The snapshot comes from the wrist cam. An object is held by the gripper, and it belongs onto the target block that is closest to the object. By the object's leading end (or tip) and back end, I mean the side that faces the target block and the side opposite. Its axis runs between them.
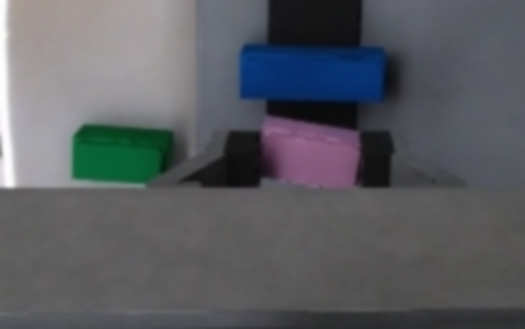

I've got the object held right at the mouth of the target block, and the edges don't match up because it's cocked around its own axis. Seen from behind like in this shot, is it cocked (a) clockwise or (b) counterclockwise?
a

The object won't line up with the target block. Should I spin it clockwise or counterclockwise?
Spin it 9° counterclockwise.

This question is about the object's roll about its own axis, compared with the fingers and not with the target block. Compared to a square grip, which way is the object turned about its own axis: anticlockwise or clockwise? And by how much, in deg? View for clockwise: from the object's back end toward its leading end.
10 deg clockwise

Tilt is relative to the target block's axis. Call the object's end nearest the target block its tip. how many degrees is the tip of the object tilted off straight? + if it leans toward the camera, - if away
-7°

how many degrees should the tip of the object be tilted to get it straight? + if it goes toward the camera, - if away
+7°

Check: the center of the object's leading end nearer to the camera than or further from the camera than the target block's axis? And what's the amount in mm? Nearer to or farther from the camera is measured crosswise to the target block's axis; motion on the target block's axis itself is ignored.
21.4 mm further

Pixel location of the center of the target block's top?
(312, 80)

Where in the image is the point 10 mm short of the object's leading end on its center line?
(309, 160)

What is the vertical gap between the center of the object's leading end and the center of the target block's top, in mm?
4.0

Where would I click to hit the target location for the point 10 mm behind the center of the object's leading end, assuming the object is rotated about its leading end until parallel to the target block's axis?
(309, 164)

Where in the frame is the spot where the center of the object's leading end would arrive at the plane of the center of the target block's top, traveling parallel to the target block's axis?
(310, 141)
